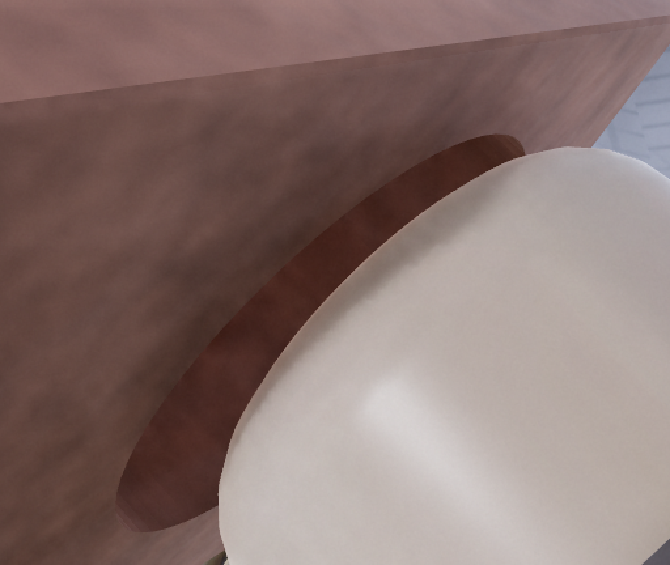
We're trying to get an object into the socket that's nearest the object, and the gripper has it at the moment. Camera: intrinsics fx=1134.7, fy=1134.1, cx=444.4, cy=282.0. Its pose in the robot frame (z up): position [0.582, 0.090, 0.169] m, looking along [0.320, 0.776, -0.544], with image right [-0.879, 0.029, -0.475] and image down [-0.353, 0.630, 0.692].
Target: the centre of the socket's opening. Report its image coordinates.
[337, 340]
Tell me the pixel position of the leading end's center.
[390, 312]
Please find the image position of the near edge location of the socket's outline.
[267, 281]
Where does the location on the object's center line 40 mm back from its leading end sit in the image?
[604, 529]
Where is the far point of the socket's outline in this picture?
[380, 377]
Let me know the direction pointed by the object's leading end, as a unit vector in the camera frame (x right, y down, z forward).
[-0.69, -0.68, 0.25]
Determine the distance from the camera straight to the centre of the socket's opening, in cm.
17.4 cm
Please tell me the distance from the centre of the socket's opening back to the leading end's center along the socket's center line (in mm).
7.7 mm
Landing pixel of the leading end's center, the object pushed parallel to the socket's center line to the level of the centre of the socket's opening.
[352, 273]
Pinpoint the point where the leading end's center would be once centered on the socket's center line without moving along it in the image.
[371, 375]
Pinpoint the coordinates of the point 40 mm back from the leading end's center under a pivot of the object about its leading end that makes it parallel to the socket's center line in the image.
[606, 527]
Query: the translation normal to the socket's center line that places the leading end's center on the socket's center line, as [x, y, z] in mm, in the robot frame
[5.6, 20.3, -1.1]
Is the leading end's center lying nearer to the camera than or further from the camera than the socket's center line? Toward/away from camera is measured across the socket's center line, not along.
Nearer
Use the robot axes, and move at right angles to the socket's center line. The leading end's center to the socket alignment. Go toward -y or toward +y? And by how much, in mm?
+y, 20.3 mm
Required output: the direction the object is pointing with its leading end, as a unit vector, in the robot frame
[0.93, -0.26, -0.28]
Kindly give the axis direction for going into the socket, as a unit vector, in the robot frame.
[0.93, -0.27, -0.26]
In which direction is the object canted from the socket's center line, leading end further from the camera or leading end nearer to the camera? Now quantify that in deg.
Further, 0.9°
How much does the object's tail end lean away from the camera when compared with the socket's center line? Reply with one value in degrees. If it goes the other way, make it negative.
-0.9
